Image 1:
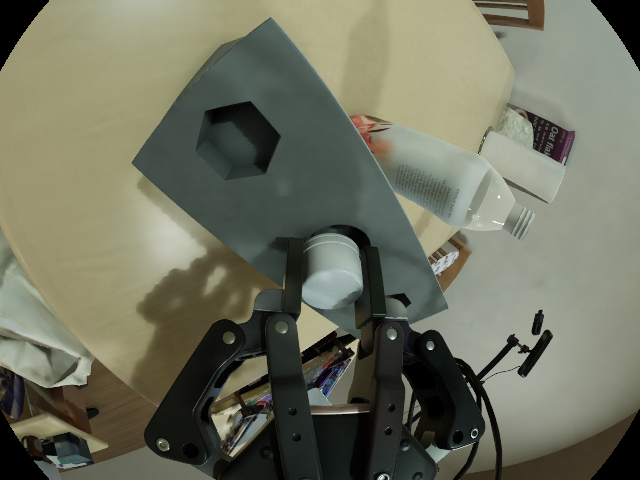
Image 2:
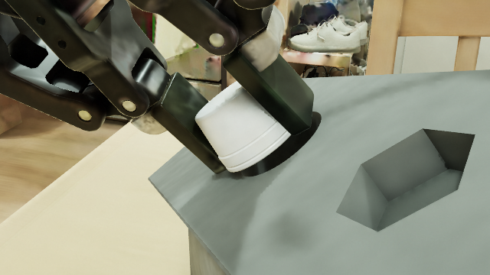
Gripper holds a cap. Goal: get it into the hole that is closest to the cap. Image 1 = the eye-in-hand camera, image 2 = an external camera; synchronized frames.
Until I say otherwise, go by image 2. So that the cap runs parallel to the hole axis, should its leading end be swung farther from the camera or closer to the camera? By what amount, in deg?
Farther, 3.4°
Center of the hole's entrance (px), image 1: x=337, y=250
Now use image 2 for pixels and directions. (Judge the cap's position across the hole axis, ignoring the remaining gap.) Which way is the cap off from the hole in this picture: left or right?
left
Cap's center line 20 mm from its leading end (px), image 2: x=231, y=101
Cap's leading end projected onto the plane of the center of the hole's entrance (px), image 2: x=269, y=150
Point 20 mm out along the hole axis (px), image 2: x=247, y=101
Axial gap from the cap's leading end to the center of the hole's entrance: 3.4 mm
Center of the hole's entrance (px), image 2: x=279, y=143
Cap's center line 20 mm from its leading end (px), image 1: x=331, y=286
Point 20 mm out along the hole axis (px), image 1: x=341, y=280
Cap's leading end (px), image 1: x=328, y=257
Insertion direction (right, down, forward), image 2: [0.60, 0.75, 0.27]
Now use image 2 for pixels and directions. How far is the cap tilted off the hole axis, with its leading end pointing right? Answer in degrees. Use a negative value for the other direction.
-1.0
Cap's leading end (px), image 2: x=263, y=143
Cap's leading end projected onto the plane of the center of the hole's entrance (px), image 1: x=328, y=252
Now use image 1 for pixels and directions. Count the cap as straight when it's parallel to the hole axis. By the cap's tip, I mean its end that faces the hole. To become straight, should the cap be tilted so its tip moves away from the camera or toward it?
It should be tilted so its tip moves toward the camera.
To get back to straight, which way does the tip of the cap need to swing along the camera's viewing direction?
Toward the camera
